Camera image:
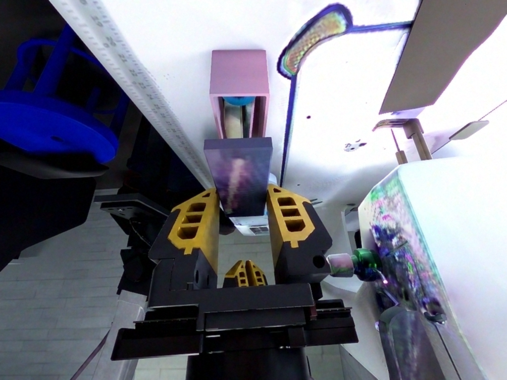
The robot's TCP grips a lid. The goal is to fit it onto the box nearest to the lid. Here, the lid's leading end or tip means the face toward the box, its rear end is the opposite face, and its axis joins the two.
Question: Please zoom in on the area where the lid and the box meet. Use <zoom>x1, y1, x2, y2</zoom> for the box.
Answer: <zoom>150, 70, 340, 260</zoom>
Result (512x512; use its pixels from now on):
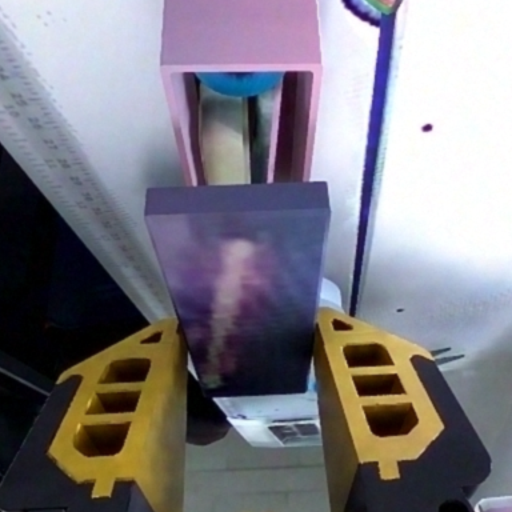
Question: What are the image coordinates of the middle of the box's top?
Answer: (248, 200)
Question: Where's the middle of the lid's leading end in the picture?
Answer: (248, 307)
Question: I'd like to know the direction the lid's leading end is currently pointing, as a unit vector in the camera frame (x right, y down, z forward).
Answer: [-0.05, -0.88, 0.48]
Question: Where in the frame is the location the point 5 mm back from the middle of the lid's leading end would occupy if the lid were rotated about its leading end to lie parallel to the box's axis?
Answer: (248, 324)
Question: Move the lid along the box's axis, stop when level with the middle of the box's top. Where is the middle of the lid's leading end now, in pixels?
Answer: (247, 220)
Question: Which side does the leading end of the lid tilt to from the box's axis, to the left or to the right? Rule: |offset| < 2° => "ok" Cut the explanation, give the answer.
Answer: ok
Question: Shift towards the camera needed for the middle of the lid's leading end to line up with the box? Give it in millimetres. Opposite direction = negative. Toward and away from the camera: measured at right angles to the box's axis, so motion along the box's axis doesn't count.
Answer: 10
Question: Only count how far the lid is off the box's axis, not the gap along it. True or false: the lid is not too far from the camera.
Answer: False
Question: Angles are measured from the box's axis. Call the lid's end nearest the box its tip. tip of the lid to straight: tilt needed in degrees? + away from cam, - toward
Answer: -7°
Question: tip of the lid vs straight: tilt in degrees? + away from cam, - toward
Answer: +7°
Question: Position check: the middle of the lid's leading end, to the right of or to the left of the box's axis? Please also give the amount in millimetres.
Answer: 0 mm
